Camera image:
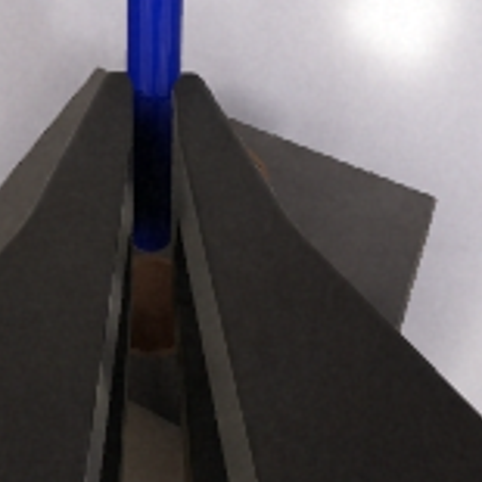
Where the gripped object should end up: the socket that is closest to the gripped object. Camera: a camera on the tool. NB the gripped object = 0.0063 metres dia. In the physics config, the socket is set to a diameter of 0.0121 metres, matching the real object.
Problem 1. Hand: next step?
Tilt the gripped object's rear end 2° right and 10° closer to the camera, pivoting on its leading end. Shift the gripped object 2.6 mm closer to the camera. Then push it straight in.
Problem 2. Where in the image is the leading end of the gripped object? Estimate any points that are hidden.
(150, 239)
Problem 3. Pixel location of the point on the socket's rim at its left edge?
(98, 298)
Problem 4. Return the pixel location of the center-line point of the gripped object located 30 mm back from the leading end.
(154, 16)
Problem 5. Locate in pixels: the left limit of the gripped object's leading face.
(126, 238)
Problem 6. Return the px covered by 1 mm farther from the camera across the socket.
7.4
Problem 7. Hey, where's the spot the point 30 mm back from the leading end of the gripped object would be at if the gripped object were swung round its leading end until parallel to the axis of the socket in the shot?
(163, 45)
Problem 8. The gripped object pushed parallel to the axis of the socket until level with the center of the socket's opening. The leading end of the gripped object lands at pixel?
(147, 284)
